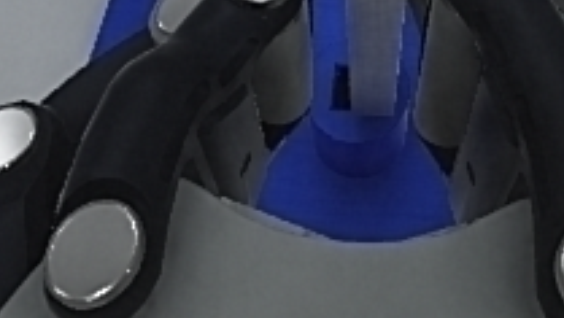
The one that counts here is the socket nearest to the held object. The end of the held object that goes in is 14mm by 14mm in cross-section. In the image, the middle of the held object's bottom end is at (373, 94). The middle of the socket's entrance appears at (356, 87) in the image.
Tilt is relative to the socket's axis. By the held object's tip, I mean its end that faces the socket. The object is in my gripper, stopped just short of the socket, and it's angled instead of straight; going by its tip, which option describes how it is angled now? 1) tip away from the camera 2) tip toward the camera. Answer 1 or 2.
1
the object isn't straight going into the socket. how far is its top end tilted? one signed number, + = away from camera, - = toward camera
-2°
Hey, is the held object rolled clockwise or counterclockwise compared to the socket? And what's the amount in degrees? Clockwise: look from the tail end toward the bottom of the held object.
counterclockwise, 1 degree
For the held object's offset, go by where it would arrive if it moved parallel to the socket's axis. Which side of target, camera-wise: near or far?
Near.
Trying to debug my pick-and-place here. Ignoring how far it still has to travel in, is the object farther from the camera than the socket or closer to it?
Closer
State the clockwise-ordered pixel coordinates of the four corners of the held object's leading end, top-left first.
(353, 73), (394, 74), (393, 116), (350, 115)
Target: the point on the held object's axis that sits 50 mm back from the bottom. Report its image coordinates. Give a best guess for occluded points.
(375, 32)
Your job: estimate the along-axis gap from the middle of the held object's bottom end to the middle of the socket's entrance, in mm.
0.9 mm
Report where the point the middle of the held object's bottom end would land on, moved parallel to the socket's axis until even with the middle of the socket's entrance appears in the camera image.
(373, 95)
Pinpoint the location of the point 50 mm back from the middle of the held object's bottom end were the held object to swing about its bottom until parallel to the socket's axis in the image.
(372, 27)
